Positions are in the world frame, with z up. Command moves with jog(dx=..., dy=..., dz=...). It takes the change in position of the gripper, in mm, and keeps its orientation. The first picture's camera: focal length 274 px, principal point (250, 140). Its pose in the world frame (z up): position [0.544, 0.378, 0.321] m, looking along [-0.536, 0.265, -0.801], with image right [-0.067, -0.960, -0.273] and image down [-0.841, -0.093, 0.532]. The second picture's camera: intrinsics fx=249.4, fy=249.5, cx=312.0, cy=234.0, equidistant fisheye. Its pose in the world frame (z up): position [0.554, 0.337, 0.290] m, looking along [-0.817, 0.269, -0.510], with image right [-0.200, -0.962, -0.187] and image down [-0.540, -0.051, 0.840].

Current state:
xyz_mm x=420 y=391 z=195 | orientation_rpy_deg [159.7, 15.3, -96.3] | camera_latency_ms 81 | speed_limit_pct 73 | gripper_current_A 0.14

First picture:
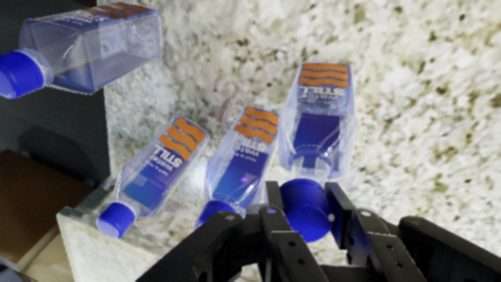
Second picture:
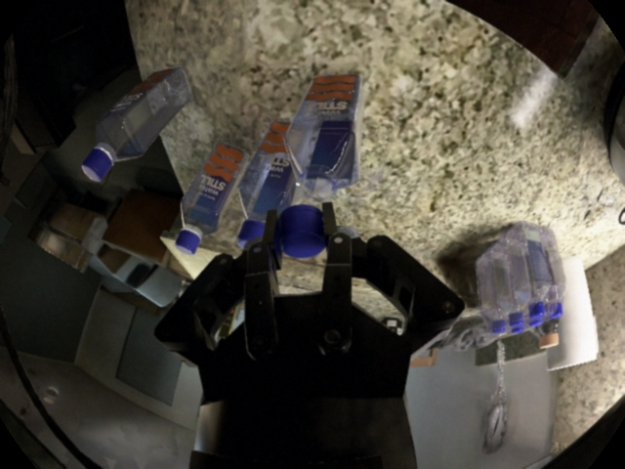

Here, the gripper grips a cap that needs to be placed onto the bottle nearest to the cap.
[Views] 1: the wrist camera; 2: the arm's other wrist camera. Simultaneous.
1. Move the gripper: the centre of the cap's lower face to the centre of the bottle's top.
jog(dx=-3, dy=-4, dz=-13)
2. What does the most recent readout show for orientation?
[159.7, 15.3, -96.3]
